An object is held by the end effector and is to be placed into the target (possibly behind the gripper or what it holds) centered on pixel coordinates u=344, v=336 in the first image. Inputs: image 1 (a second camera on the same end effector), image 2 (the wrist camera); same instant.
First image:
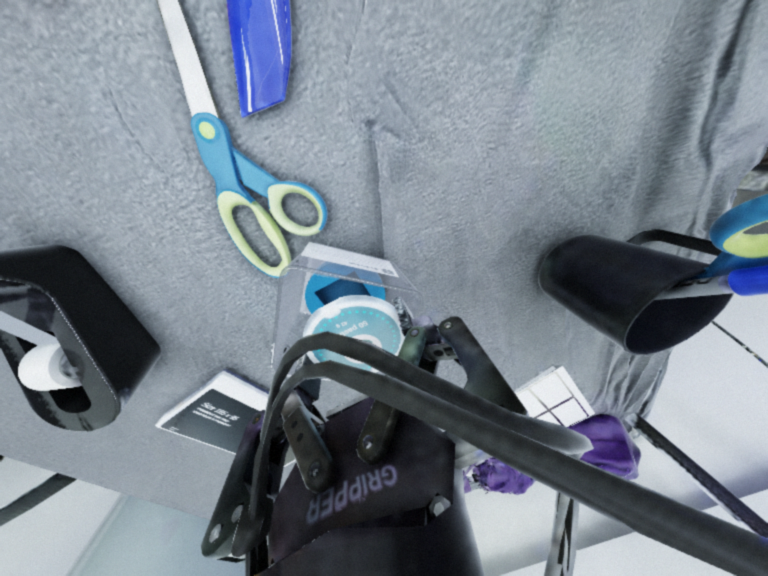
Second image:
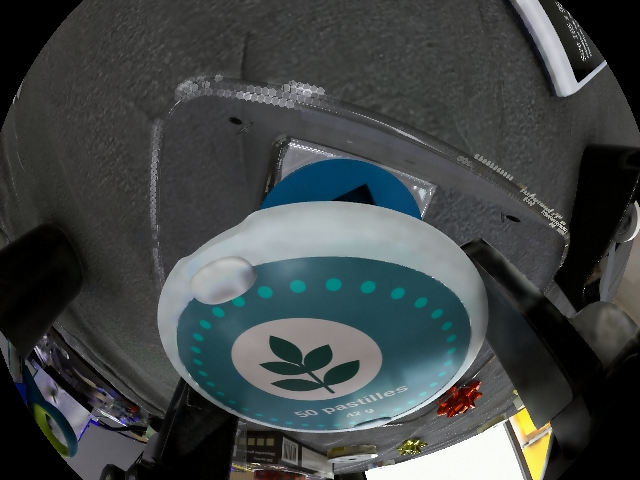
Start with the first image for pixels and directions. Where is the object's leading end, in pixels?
[356, 338]

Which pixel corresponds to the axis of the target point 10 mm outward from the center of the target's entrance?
[344, 345]

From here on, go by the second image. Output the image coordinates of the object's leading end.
[324, 367]

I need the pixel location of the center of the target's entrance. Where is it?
[362, 363]

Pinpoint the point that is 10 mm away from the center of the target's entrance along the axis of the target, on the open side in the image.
[368, 398]

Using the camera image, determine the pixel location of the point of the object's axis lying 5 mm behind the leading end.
[324, 385]

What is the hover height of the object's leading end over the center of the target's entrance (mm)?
1.6

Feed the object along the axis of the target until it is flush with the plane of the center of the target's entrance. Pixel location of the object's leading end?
[324, 361]

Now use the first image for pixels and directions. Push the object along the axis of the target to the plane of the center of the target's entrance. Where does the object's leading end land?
[356, 336]

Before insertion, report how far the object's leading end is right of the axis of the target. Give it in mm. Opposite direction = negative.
9.5

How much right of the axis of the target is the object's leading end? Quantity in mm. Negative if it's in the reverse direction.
9.5

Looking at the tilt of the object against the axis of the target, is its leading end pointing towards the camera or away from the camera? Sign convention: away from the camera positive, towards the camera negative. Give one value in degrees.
0

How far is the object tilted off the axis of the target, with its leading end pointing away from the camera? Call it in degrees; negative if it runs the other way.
0

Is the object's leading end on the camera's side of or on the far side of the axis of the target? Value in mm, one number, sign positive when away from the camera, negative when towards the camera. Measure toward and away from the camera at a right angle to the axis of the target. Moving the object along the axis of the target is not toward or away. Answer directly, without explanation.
1.0

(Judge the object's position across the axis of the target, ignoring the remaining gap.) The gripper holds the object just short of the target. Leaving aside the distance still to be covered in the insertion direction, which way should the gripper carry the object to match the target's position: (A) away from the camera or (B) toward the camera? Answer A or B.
B

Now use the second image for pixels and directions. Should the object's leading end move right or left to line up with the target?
right
